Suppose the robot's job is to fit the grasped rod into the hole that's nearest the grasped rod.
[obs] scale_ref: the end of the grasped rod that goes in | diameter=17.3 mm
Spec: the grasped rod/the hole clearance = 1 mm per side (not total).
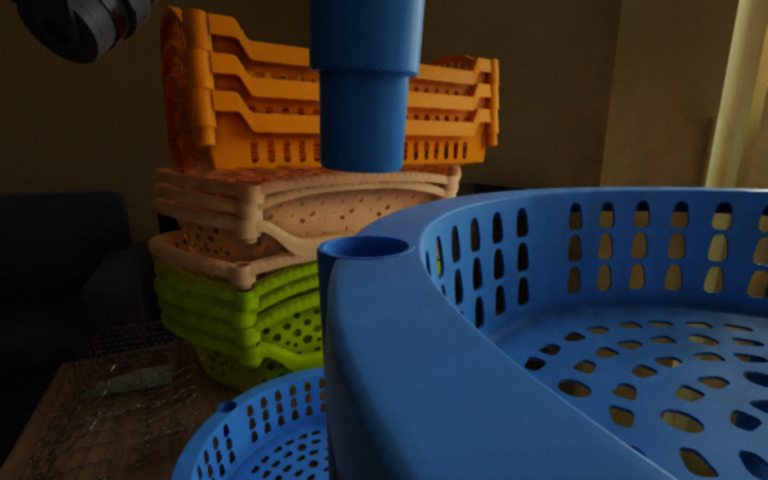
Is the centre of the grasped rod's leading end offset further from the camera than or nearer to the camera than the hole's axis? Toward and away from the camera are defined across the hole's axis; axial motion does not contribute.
Nearer

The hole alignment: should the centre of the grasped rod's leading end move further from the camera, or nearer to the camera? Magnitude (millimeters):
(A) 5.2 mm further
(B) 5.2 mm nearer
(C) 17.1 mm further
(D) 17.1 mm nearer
A

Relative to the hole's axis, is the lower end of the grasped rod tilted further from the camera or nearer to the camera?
Further

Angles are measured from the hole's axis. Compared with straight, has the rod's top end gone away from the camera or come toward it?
Toward

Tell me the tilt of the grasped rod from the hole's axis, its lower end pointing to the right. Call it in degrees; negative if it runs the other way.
-3

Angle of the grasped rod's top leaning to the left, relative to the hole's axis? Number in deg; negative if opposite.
-3

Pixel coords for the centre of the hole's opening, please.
(366, 245)

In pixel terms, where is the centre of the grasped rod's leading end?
(361, 166)

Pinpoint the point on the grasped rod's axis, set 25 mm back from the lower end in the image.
(365, 34)

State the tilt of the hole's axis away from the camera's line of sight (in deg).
76°

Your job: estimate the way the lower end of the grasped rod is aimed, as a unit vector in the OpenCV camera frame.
[-0.05, 0.95, 0.31]

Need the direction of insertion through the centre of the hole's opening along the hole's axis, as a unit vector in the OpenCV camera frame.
[0.00, 0.97, 0.23]

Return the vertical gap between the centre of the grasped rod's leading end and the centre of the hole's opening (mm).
18.4 mm

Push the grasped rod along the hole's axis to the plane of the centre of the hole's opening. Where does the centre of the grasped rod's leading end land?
(362, 251)

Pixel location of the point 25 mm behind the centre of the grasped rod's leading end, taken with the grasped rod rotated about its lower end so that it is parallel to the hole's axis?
(359, 36)

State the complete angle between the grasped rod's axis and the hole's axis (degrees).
6°
